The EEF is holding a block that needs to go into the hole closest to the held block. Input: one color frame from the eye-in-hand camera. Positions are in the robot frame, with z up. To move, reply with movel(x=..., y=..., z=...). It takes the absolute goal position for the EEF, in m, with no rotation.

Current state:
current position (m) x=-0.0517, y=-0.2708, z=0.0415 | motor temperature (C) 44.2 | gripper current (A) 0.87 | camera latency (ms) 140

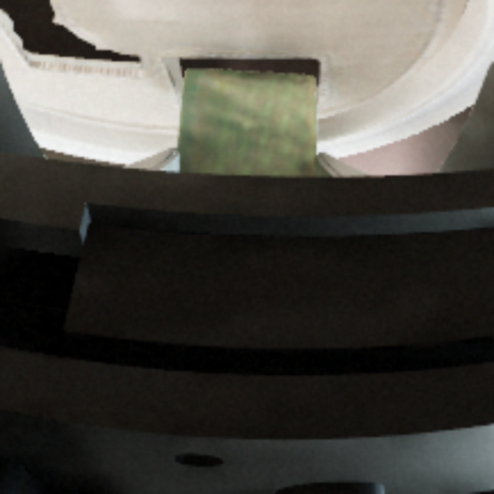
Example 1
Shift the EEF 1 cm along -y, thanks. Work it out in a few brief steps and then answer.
Now at x=-0.0517, y=-0.2708, z=0.0415
Move by x=0.0000, y=-0.0100, z=0.0000
x: -0.0517 + 0.0000 = -0.0517
y: -0.2708 - 0.0100 = -0.2808
z: 0.0415 + 0.0000 = 0.0415
Answer: movel(x=-0.0517, y=-0.2808, z=0.0415)
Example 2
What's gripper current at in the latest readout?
0.87 A
